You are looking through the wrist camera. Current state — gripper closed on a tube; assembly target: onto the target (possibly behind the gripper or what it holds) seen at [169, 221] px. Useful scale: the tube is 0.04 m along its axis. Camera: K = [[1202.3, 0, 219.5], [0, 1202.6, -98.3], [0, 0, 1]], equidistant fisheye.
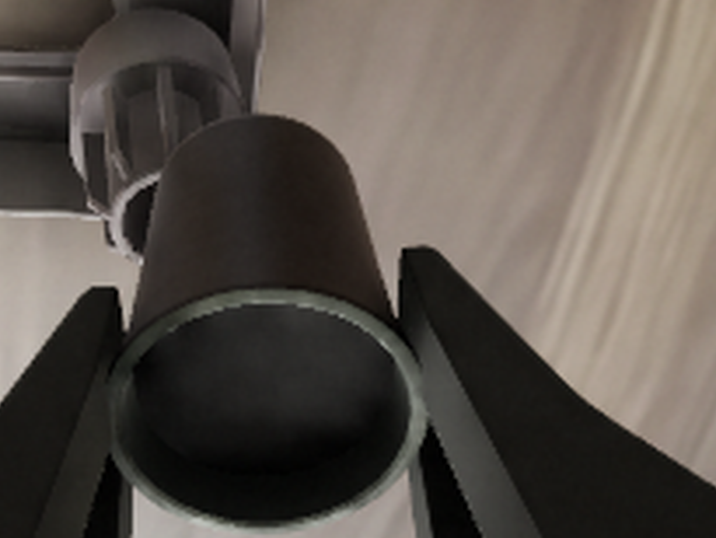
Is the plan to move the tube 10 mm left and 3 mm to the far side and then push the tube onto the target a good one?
No. Tilt the tube's rear end 6° right, pivoting on its leading end. Then make that move, and push it straight on.
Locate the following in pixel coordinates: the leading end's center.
[255, 197]
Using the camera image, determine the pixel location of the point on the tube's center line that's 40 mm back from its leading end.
[265, 423]
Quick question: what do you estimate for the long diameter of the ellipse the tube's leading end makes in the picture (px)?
199 px
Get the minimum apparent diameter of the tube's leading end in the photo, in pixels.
172 px
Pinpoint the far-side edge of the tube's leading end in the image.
[271, 279]
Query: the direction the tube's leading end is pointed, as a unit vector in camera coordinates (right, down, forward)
[0.00, -0.26, 0.97]
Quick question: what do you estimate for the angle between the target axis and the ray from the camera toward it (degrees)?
30°
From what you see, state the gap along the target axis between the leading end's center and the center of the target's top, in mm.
4 mm
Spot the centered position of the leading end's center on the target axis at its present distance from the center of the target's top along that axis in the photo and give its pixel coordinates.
[172, 238]
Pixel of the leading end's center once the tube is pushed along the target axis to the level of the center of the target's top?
[251, 182]
